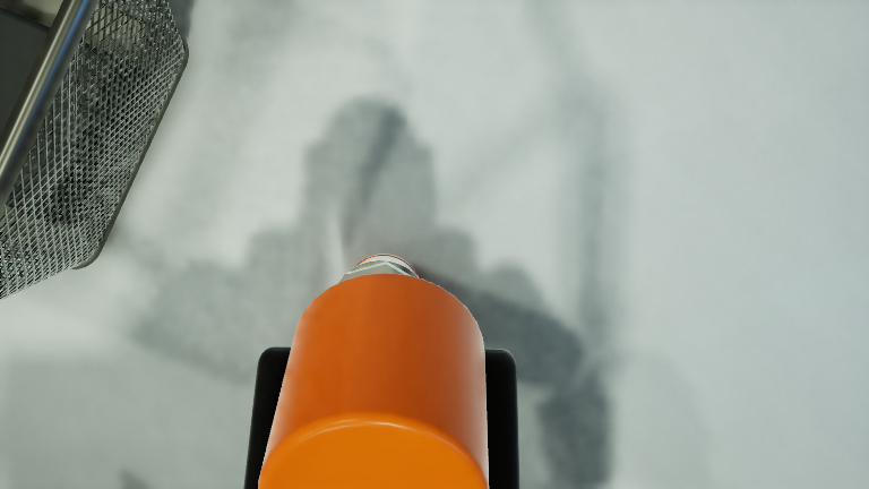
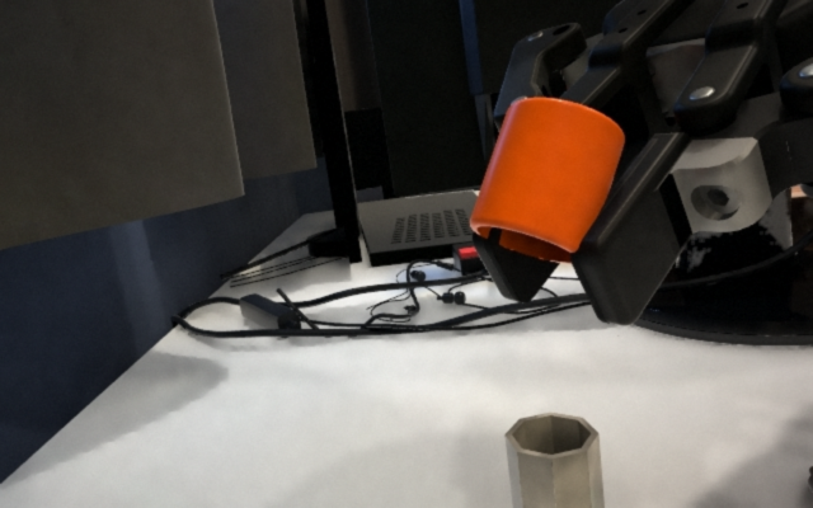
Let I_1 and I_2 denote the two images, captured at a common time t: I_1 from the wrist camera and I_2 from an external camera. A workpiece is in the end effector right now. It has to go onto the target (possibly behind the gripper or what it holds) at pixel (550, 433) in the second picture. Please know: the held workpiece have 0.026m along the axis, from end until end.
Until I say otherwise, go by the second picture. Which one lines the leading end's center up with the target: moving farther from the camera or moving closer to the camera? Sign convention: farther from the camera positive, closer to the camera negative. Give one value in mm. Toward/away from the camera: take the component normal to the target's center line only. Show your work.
Leading end at (525, 244), target at (550, 433)
Gap along the axis ≈ 40.7 mm
Pushed straight on, it lands at (543, 429)
Its miss has a component of 4.5 px farther from the camera
Scale that way ≈ 2.4 px/mm
Offset = 4.5 / 2.4 = 1.9 mm
So: -1.9

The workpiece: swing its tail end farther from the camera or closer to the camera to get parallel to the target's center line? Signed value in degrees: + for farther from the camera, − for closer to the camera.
-24

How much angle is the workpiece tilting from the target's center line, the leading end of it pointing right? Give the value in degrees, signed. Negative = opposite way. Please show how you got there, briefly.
Leading end at (525, 244)
20 mm back along its center line: (556, 153)
If it were straight, that would be at (516, 144)
The difference has a component of 39.9 px right
At about 5.16 px/mm, that's 39.9 / 5.16 = 7.7 mm
Its tail end leans asin(7.7 / 20) = 23° that way, so its leading end points left
So: -23

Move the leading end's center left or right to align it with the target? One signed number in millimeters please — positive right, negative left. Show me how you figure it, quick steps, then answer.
Leading end at (525, 244), target at (550, 433)
Gap along the axis ≈ 40.7 mm
Pushed straight on, it lands at (543, 429)
Its miss has a component of 6.5 px left
Scale that way ≈ 4.81 px/mm
Offset = 6.5 / 4.81 = 1.4 mm
So: +1.4
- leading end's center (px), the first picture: (389, 348)
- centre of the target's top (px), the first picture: (379, 320)
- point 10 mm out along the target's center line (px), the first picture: (377, 324)
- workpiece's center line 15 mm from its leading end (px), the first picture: (380, 430)
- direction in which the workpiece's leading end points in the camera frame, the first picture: [0.03, -0.53, 0.85]
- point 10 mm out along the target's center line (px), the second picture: (546, 389)
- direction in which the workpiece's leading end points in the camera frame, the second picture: [-0.33, 0.94, -0.11]
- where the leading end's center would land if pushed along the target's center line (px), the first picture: (392, 323)

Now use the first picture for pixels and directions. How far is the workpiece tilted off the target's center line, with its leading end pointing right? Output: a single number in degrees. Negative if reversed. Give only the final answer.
+3

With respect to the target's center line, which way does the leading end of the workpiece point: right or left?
right
